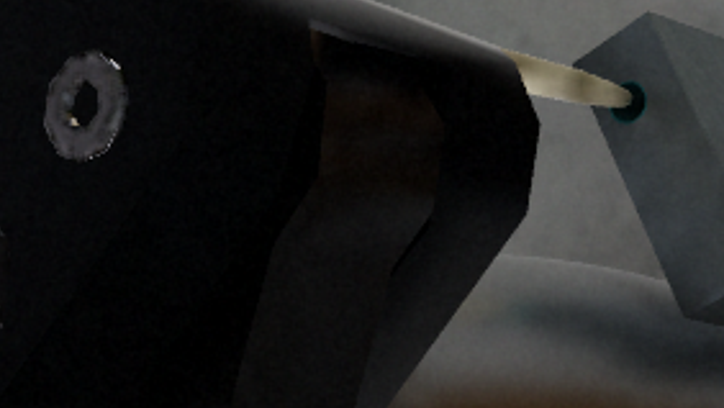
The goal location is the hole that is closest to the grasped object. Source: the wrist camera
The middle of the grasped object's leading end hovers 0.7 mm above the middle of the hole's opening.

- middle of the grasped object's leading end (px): [626, 98]
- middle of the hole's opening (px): [628, 102]
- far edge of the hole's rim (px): [611, 97]
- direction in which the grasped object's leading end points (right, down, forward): [0.73, 0.16, 0.67]
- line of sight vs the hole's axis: 36.9°
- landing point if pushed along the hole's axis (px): [629, 99]
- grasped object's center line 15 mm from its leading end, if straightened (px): [568, 80]
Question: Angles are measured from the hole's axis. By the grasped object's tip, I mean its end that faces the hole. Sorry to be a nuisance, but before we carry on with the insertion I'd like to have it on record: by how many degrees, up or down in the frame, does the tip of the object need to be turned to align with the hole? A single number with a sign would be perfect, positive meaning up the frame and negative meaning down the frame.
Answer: -1.8°
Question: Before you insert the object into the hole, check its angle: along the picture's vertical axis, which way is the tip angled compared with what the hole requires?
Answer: Up
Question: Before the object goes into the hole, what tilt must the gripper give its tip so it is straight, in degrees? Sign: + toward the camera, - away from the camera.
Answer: +8.4°
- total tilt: 8.6°
